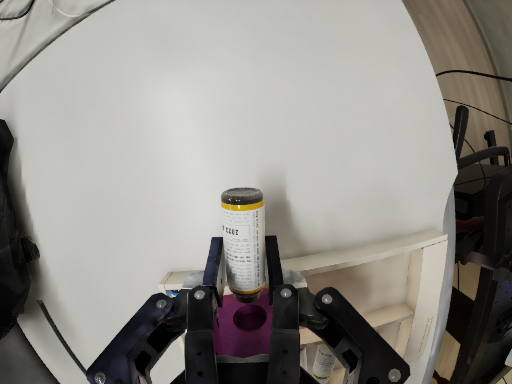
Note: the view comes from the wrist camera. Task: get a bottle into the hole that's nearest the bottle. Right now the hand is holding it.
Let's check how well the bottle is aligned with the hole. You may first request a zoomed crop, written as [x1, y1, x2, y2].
[180, 170, 380, 370]
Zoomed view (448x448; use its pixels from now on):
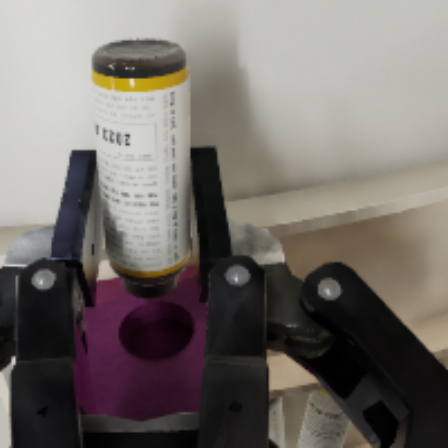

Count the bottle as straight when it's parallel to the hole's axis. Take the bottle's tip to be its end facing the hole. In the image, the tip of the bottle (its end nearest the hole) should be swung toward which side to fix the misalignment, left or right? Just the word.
right

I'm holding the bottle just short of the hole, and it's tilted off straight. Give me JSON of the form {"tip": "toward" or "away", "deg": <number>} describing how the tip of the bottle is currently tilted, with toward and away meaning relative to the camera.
{"tip": "toward", "deg": 6}

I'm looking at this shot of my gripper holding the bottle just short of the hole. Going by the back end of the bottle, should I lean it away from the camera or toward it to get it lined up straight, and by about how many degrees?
Toward the camera, 6°

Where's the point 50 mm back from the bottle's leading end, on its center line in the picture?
(141, 125)

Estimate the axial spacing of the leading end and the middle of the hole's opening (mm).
24.2 mm

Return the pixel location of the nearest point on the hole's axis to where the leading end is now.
(142, 281)

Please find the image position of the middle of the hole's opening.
(156, 329)

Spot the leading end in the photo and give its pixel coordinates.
(150, 280)

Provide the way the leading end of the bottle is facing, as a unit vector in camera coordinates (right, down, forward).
[0.02, 0.97, 0.25]

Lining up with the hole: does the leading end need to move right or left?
Left
